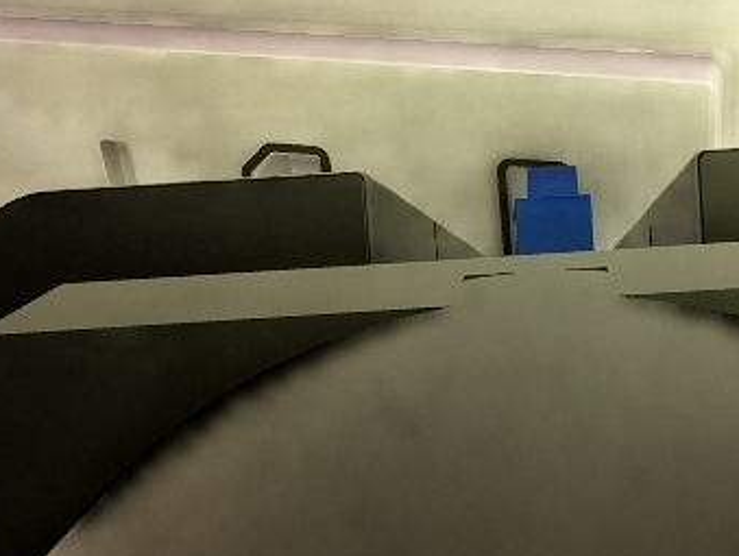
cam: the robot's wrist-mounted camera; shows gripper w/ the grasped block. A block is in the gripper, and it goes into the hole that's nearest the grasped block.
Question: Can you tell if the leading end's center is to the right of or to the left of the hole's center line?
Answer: right

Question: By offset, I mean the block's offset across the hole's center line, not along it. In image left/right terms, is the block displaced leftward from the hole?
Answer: No

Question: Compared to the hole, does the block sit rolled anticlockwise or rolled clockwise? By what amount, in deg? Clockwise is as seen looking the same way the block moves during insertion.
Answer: 0.3° anticlockwise

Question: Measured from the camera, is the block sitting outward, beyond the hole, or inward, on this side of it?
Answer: Inward

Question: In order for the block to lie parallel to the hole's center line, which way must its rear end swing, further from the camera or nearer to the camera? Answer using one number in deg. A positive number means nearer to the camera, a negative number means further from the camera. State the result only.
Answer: -5.2

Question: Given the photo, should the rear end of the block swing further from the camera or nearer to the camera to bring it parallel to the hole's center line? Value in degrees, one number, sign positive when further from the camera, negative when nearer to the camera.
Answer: 5.2

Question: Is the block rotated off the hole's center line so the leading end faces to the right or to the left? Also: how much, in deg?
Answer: 12.7° left

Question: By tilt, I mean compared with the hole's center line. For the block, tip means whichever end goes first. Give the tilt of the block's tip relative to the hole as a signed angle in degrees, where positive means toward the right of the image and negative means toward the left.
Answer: -12.7°

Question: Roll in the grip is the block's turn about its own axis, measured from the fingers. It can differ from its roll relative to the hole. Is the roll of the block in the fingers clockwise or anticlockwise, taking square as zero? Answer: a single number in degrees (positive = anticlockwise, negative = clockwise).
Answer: -0.5
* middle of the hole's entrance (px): (539, 229)
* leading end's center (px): (555, 222)
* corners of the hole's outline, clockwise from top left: (509, 169), (562, 173), (568, 287), (517, 283)
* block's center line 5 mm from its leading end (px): (556, 243)
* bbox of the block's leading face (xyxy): [526, 164, 581, 277]
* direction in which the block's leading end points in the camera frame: [-0.04, -0.47, 0.88]
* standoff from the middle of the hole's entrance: 5 mm
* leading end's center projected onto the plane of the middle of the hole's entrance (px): (562, 203)
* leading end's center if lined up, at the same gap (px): (531, 249)
